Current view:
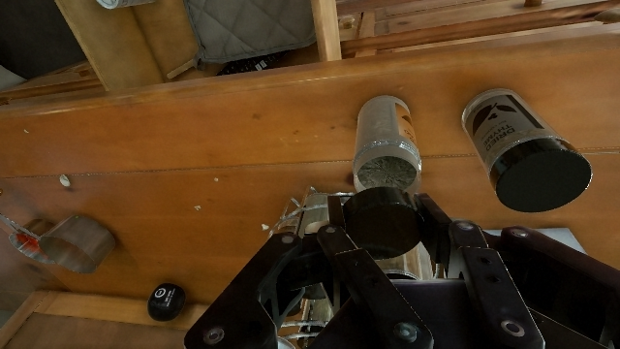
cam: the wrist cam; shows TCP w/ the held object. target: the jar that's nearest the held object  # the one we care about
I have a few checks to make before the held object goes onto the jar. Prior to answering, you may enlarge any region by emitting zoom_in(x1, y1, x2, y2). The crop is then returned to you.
zoom_in(290, 130, 440, 280)
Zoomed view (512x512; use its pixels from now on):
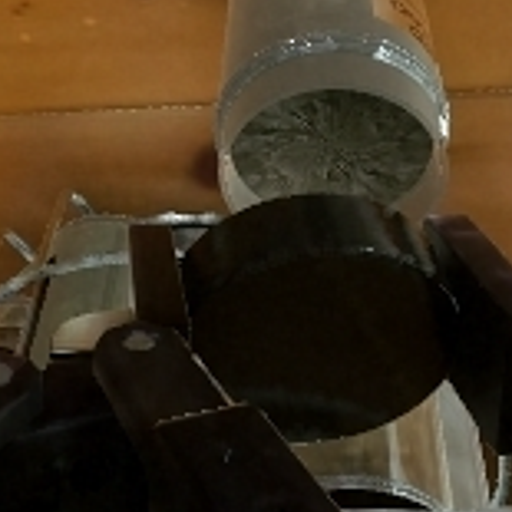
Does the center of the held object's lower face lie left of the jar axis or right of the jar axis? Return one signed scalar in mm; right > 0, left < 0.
-5.4
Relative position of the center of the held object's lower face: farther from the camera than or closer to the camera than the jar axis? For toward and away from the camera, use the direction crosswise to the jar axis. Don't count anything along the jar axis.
Farther
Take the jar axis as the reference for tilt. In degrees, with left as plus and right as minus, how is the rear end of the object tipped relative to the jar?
-10°
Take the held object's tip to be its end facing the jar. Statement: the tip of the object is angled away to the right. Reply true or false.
false
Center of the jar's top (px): [330, 176]
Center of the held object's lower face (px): [302, 296]
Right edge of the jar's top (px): [449, 174]
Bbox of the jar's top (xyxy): [218, 83, 448, 259]
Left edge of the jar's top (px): [218, 179]
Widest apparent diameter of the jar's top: 230 px
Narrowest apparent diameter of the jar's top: 175 px
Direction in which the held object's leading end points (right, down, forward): [0.01, -0.59, 0.81]
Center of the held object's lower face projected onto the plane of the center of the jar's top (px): [300, 196]
